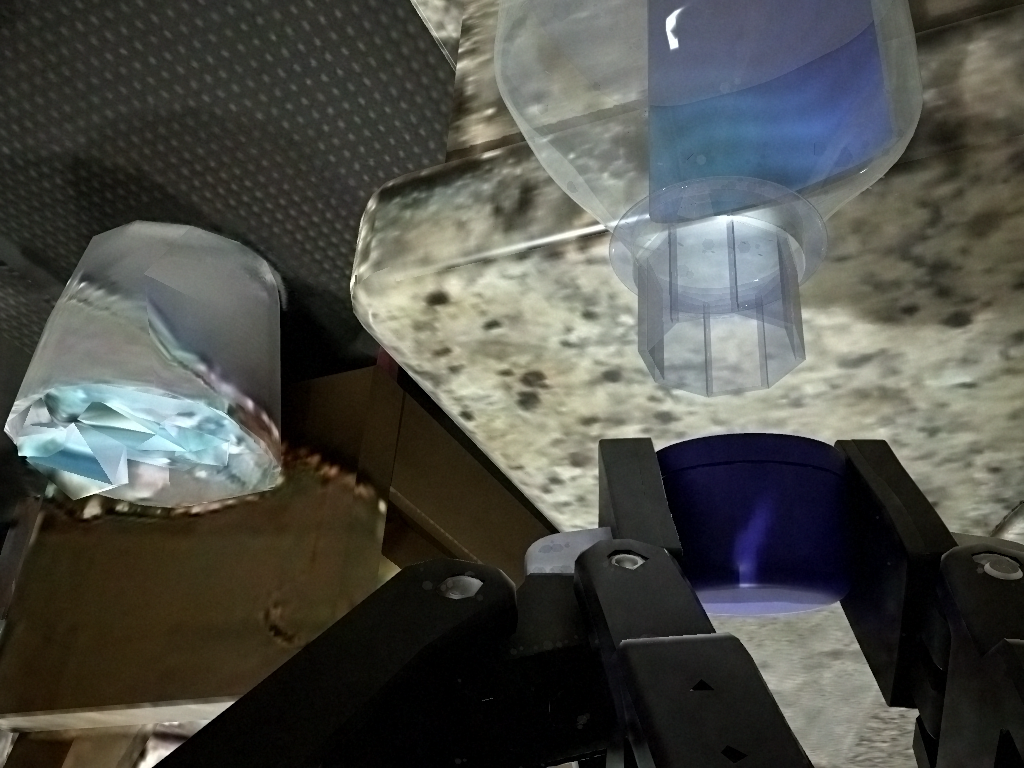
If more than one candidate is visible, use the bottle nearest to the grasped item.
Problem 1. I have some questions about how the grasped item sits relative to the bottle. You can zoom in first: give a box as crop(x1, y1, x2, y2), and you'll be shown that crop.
crop(370, 190, 910, 730)
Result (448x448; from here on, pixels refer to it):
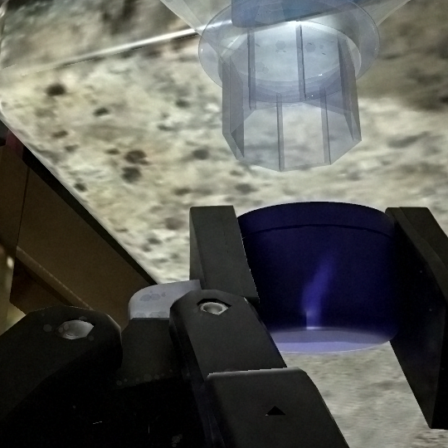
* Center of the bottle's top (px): (291, 137)
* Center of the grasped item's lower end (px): (309, 226)
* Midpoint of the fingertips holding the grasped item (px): (302, 261)
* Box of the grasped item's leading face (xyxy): [227, 201, 393, 248]
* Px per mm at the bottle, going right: 5.9
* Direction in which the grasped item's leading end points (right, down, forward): [0.03, -0.93, 0.36]
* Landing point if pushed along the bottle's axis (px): (306, 178)
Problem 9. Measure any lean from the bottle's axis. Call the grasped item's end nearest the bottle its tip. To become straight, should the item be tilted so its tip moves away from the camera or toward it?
It should be tilted so its tip moves away from the camera.
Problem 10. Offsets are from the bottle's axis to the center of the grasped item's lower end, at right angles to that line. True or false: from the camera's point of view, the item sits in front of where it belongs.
False
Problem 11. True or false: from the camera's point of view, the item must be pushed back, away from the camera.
False
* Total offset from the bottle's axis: 14.4 mm
